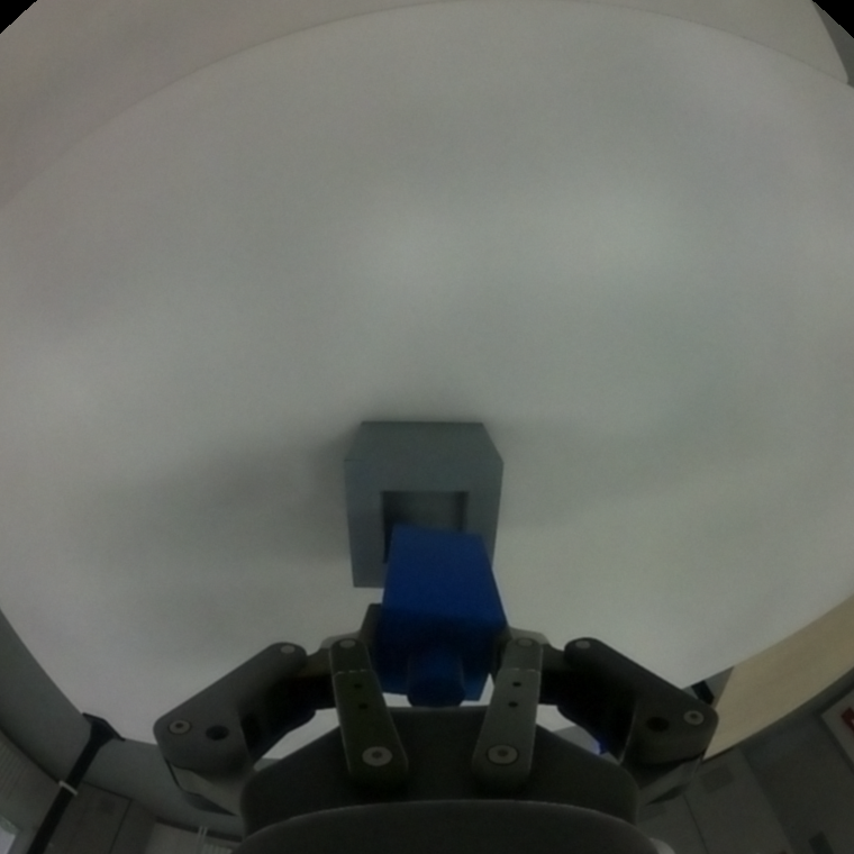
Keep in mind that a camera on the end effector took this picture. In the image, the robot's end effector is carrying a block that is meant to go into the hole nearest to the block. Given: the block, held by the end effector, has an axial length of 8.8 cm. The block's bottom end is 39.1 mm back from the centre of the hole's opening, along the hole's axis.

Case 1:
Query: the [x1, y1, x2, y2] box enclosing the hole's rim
[379, 490, 469, 564]
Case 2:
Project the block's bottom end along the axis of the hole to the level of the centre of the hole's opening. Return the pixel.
[429, 529]
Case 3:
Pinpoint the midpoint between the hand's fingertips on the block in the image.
[433, 622]
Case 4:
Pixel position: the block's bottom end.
[431, 567]
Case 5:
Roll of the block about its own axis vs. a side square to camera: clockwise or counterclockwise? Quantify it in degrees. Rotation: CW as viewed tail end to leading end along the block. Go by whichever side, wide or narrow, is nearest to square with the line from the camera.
Clockwise, 11 degrees
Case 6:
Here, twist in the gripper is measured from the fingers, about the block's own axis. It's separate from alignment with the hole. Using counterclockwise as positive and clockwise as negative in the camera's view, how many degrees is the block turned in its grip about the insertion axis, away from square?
-9°
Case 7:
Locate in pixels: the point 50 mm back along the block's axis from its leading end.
[433, 628]
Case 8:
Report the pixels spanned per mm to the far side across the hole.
1.4
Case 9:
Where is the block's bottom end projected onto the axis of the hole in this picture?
[425, 568]
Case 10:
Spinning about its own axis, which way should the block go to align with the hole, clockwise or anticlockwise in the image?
It should go anticlockwise.
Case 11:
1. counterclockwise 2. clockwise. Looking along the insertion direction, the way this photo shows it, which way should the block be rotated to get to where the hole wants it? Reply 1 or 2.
1
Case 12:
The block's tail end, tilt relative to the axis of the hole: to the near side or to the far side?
Near side
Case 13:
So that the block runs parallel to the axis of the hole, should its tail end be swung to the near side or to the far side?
Far side
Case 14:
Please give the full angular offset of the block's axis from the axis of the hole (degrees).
6 degrees
